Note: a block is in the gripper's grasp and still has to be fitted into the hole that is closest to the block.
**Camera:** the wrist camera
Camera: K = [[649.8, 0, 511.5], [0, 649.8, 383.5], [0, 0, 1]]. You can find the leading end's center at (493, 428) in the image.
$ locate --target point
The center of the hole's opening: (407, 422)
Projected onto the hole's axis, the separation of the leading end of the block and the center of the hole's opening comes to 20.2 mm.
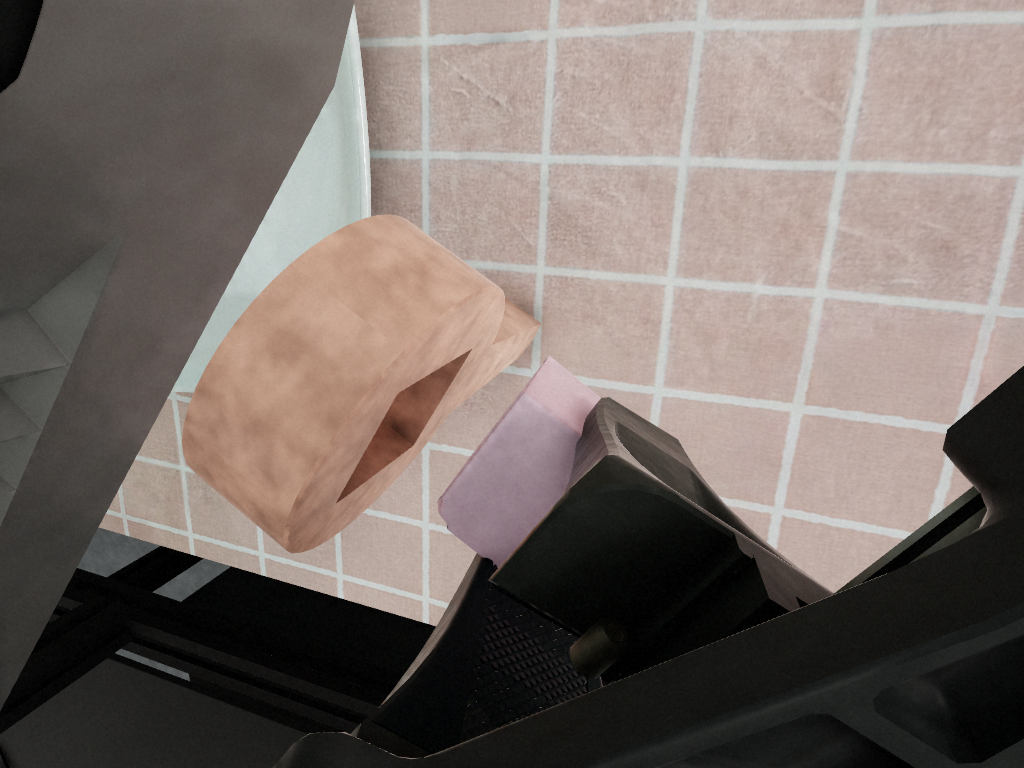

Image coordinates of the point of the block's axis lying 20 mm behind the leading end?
(562, 482)

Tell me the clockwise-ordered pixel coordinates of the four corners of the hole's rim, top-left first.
(400, 388), (472, 348), (412, 447), (334, 504)

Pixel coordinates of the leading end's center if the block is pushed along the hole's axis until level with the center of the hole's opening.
(424, 375)

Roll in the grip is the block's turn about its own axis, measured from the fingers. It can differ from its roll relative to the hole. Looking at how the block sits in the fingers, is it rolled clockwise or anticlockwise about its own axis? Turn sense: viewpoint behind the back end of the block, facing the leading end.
Clockwise

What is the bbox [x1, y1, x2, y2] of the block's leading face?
[427, 355, 549, 514]

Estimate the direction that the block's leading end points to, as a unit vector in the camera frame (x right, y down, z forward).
[-0.79, -0.61, 0.01]

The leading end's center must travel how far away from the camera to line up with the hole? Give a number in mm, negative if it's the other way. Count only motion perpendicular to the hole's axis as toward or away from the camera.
+17

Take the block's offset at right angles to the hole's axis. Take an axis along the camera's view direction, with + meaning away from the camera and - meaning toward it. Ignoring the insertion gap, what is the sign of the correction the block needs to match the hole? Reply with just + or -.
+

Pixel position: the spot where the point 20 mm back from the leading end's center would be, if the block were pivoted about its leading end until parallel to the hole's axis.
(563, 482)

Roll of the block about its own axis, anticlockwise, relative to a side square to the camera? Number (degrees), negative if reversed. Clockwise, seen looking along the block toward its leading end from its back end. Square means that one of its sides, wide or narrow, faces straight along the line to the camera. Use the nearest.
+20

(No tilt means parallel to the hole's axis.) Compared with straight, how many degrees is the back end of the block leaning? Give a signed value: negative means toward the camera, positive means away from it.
+7°

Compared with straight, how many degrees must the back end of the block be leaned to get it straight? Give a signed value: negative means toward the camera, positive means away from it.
-7°

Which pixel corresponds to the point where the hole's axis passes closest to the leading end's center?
(469, 471)

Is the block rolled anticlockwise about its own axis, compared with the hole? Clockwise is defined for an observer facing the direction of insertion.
No

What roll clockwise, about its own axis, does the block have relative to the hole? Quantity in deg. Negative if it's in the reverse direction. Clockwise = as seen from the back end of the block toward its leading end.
+10
